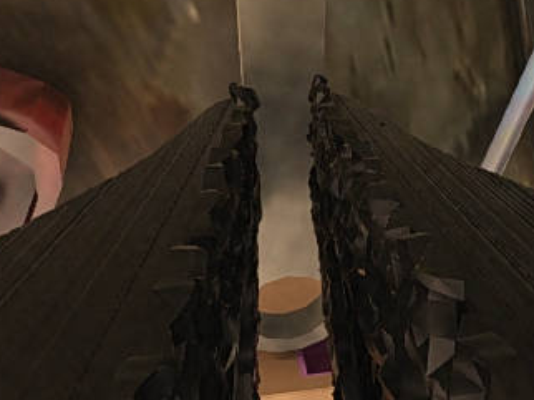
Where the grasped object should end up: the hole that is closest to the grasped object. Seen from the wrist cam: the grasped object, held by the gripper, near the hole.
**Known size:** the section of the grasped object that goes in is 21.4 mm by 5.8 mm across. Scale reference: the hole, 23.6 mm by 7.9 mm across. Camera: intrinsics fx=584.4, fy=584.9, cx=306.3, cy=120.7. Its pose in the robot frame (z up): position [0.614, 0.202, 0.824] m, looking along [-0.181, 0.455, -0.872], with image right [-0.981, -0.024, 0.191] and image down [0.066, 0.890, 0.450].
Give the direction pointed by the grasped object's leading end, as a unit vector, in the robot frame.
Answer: [-0.03, 1.00, -0.07]
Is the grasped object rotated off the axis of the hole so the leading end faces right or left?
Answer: Right
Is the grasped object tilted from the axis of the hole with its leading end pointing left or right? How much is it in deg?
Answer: 3° right
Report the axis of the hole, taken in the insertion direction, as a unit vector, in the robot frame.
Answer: [0.04, 1.00, 0.00]
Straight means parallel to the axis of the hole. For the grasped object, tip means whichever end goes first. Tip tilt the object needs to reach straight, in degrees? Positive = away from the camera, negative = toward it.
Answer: -5°
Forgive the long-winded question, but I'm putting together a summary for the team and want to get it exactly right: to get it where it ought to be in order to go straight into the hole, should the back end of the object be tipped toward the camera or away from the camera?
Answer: Away
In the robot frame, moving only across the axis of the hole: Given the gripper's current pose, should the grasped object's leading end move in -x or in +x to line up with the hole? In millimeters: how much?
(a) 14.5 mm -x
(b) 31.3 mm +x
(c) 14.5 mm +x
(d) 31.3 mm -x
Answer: a
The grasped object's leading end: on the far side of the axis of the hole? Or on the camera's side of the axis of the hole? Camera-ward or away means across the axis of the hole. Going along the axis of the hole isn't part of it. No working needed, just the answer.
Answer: Camera's side
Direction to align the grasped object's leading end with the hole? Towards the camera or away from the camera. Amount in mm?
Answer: 2.1 mm away
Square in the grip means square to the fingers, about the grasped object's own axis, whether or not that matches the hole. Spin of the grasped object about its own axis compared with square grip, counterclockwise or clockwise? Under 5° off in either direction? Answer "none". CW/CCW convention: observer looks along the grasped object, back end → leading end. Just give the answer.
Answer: Counterclockwise
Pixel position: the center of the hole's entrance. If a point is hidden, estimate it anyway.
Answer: [365, 349]
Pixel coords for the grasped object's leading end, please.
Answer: [287, 337]
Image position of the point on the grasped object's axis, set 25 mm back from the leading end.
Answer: [285, 233]
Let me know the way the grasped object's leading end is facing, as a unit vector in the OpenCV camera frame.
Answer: [-0.01, 0.85, 0.52]
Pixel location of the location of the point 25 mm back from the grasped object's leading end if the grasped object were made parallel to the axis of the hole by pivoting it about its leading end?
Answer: [294, 225]
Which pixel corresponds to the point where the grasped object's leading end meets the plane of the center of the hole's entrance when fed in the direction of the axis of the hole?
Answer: [286, 347]
